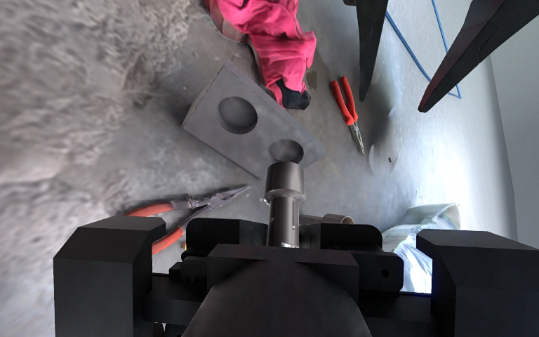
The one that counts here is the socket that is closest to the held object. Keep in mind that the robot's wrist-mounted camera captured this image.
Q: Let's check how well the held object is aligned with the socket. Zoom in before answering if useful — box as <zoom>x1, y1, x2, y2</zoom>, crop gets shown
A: <zoom>200, 110, 370, 280</zoom>
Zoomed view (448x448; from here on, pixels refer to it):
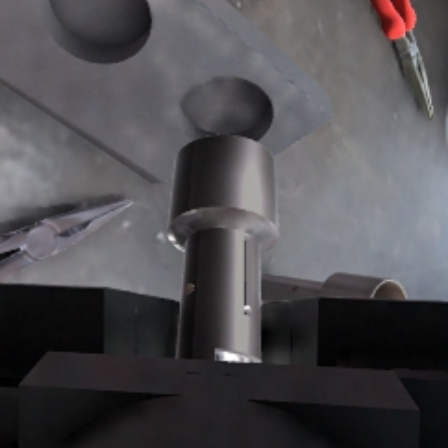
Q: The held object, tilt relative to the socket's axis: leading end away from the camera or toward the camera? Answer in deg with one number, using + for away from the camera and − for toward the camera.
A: -8
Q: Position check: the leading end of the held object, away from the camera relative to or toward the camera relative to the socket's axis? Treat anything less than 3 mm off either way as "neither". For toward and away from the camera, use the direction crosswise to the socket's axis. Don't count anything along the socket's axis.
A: Away
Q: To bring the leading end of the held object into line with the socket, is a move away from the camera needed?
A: No
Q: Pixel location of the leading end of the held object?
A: (224, 166)
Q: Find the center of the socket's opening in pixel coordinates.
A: (224, 115)
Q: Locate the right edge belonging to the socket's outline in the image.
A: (273, 116)
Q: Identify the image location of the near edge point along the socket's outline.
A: (225, 75)
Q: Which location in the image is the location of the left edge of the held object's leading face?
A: (174, 164)
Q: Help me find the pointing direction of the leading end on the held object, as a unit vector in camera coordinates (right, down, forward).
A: [0.07, -0.79, 0.61]
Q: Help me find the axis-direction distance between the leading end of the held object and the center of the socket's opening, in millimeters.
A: 25 mm
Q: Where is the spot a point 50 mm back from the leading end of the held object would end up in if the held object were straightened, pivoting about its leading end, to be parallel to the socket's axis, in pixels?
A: (221, 279)
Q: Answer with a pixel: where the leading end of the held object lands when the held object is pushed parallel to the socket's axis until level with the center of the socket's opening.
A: (225, 123)
